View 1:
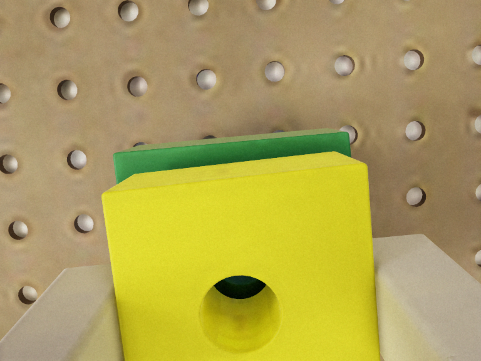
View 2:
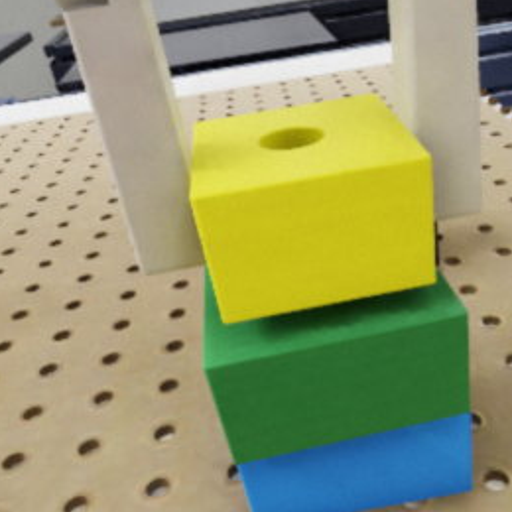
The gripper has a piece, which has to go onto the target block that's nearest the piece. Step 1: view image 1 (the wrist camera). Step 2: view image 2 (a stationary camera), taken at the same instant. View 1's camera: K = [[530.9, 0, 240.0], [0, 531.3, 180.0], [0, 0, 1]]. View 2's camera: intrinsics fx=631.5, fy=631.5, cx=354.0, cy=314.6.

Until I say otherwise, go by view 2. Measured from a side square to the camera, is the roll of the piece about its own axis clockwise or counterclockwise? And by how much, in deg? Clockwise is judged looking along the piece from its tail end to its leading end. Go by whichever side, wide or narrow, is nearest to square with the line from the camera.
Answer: Counterclockwise, 4.2 degrees
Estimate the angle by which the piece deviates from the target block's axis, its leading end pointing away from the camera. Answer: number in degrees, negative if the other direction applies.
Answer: 0.0
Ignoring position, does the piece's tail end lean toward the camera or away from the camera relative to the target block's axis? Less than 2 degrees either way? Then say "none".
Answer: none
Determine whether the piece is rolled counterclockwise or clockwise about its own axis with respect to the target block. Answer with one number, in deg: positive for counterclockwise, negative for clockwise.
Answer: +0.6
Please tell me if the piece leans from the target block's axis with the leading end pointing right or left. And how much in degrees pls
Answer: Left, 0.6 degrees
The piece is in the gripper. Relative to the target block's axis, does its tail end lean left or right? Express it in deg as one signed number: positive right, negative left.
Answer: +0.6
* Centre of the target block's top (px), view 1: [244, 260]
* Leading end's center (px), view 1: [246, 268]
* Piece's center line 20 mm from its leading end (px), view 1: [247, 296]
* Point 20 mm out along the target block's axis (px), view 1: [244, 286]
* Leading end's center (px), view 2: [316, 251]
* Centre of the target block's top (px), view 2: [318, 273]
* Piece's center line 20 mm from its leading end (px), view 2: [304, 177]
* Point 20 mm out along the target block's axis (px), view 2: [306, 203]
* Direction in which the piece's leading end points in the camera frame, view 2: [0.10, 0.82, 0.56]
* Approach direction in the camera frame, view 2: [0.12, 0.82, 0.56]
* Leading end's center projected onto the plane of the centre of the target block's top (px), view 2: [320, 273]
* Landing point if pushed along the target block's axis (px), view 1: [245, 260]
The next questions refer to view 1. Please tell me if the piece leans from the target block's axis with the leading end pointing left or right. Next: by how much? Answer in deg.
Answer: Left, 0.6 degrees
